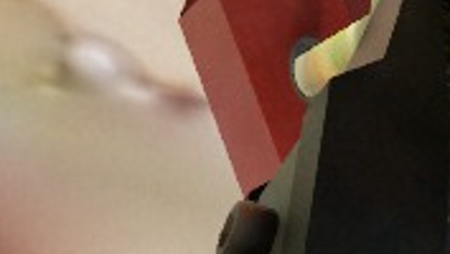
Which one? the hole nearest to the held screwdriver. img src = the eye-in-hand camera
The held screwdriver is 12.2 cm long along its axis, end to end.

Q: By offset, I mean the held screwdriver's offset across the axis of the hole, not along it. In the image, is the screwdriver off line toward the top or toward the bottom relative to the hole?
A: Toward the bottom
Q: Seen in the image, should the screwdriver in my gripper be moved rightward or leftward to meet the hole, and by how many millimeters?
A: Rightward, 2.0 mm
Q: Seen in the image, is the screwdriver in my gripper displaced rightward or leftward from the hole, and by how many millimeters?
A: Leftward, 2.0 mm
